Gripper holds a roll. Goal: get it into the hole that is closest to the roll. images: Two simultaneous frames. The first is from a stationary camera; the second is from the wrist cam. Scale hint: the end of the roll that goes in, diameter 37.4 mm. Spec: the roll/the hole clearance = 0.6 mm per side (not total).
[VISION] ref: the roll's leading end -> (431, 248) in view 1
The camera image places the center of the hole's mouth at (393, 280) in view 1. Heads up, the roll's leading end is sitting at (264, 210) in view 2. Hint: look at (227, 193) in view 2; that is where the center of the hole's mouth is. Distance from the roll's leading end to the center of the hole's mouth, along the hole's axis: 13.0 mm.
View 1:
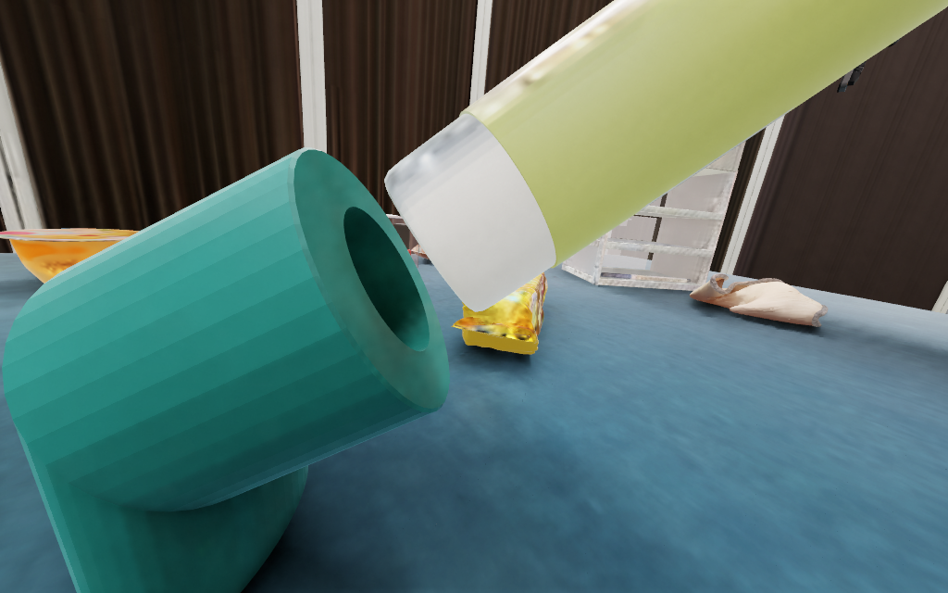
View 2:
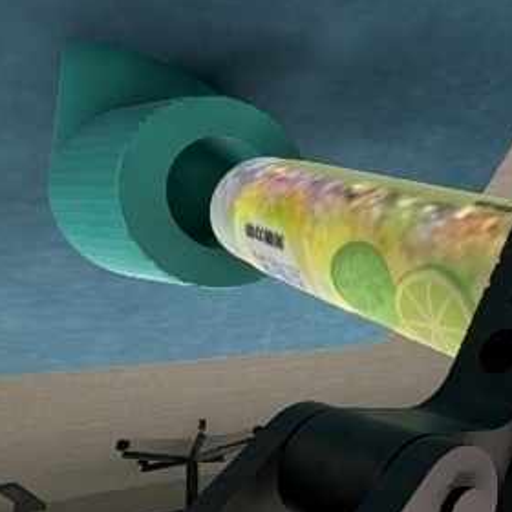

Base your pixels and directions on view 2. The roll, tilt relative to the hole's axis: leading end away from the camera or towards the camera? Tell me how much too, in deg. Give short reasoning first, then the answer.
Leading end at (264, 210)
50 mm back along its center line: (345, 234)
If it were straight, that would be at (361, 212)
The difference has a component of 15.5 px towards the camera
At about 2.87 px/mm, that's 15.5 / 2.87 = 5.4 mm
Its rear end leans asin(5.4 / 50) = 6° that way, so its leading end points away from the camera
So: 6° away

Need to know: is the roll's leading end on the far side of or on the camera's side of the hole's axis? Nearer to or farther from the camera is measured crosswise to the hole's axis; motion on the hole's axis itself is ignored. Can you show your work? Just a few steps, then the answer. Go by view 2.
View 2: leading end at (264, 210), hole at (227, 193)
View 1: leading end at (431, 248), hole at (393, 280)
Let g be the gap along the axis, d the offset away from view 2's camera, and s the offset downward in view 2
s ≈ 5.4 mm
In view 2 it looks 10.8 mm out along the axis: 0.47 g + 0.88 d - 0.02 s = 10.8
In view 1 it looks 10.5 mm out along the axis: 0.96 g - 0.26 d - 0.11 s = 10.5
Solving: g = 13.0 mm, d = 5.4 mm
So: far side

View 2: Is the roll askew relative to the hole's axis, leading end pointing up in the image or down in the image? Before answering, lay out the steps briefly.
Leading end at (264, 210)
50 mm back along its center line: (345, 234)
If it were straight, that would be at (361, 212)
The difference has a component of 22.2 px down in the image
At about 3.47 px/mm, that's 22.2 / 3.47 = 6.4 mm
Its rear end leans asin(6.4 / 50) = 7° that way, so its leading end points up in the image
So: up

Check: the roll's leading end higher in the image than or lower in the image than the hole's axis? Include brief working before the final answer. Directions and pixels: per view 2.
Leading end at (264, 210), hole at (227, 193)
Gap along the axis ≈ 13.0 mm
Pushed straight in, it lands at (243, 209)
Its miss has a component of 15.8 px down in the image
Scale that way ≈ 2.91 px/mm
Offset = 15.8 / 2.91 = 5.4 mm
So: lower

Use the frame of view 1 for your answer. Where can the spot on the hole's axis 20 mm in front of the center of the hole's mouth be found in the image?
(466, 246)

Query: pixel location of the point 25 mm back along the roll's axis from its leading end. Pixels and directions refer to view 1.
(525, 184)

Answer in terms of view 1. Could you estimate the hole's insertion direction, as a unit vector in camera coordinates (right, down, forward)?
[-0.91, 0.41, 0.08]

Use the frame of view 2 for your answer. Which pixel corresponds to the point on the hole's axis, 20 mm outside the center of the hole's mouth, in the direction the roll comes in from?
(260, 193)

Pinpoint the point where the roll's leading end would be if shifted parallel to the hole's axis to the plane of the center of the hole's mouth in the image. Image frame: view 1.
(379, 273)

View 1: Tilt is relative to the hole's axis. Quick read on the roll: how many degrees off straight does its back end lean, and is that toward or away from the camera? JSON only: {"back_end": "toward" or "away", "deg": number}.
{"back_end": "away", "deg": 3}

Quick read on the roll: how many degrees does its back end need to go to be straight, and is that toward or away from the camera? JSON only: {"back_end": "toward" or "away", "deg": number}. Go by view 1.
{"back_end": "toward", "deg": 3}

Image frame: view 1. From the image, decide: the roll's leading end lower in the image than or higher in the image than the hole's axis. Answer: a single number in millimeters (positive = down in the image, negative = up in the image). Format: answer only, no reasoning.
-2.9

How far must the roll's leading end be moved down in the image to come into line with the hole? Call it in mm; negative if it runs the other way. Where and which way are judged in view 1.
2.9

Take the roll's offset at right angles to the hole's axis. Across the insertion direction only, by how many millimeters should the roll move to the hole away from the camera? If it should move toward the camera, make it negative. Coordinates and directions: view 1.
+7.1 mm

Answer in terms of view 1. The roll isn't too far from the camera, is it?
No, it isn't.
